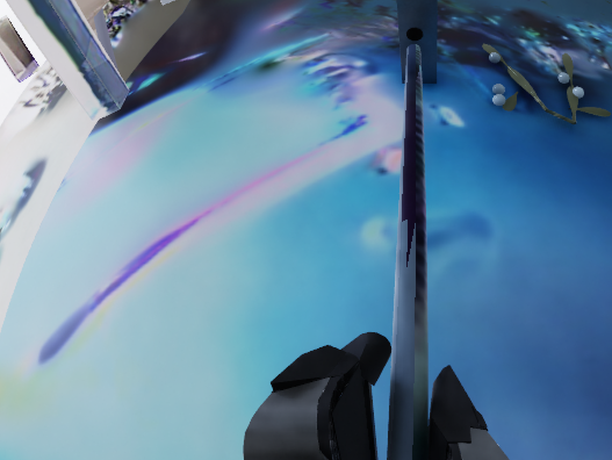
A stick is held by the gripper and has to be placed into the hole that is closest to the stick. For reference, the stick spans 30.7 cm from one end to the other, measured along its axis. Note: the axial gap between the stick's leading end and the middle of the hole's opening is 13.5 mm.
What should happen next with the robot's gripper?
Swing the stick's back end 10° farther from the camera, pivoting on its leading end. Shift the stick 7.6 mm closer to the camera. Then push it straight in.
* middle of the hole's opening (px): [414, 34]
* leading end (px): [413, 50]
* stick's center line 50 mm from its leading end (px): [413, 73]
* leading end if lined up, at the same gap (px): [414, 41]
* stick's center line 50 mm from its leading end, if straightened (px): [411, 84]
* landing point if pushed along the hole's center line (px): [414, 42]
